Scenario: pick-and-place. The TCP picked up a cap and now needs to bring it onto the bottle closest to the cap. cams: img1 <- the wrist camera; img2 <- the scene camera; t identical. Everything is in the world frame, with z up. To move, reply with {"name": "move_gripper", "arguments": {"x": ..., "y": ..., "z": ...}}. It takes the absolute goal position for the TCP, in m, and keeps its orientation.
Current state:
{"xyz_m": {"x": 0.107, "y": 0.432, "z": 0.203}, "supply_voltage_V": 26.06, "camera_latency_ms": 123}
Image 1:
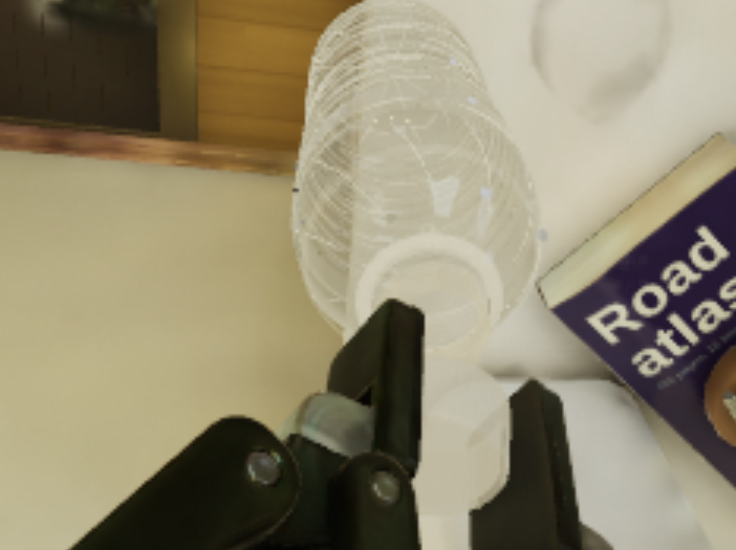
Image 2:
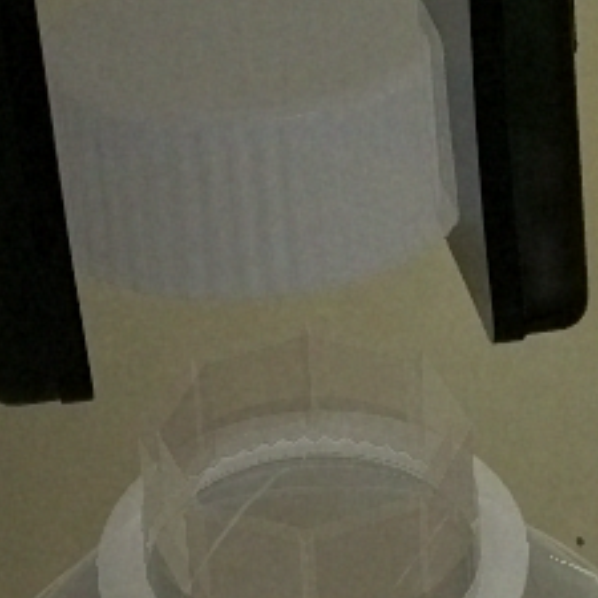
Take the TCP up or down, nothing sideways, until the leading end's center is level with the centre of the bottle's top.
{"name": "move_gripper", "arguments": {"x": 0.107, "y": 0.432, "z": 0.187}}
